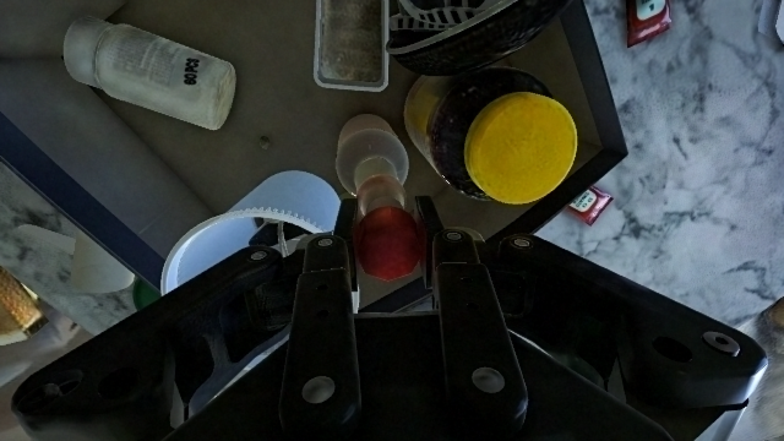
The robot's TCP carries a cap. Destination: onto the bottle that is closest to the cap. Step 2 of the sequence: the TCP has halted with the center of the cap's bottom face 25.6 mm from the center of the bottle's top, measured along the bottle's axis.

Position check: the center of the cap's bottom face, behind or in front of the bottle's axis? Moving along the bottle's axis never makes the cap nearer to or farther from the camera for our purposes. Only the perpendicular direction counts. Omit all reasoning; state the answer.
In front
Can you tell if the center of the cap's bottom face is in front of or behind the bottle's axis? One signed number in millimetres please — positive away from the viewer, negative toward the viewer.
-2.5
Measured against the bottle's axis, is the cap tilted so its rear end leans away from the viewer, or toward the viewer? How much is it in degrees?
Away, 6 degrees
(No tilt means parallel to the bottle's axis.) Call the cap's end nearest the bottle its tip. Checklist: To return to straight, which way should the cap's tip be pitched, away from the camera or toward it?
The tip should be pitched 6° away from the camera.
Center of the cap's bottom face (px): [387, 233]
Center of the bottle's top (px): [385, 214]
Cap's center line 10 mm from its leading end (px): [388, 247]
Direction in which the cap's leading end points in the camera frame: [-0.05, -0.51, 0.86]
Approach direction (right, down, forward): [-0.11, -0.39, 0.91]
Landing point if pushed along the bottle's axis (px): [382, 209]
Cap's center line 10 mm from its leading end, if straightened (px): [390, 244]
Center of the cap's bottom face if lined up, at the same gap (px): [390, 238]
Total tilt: 8 degrees
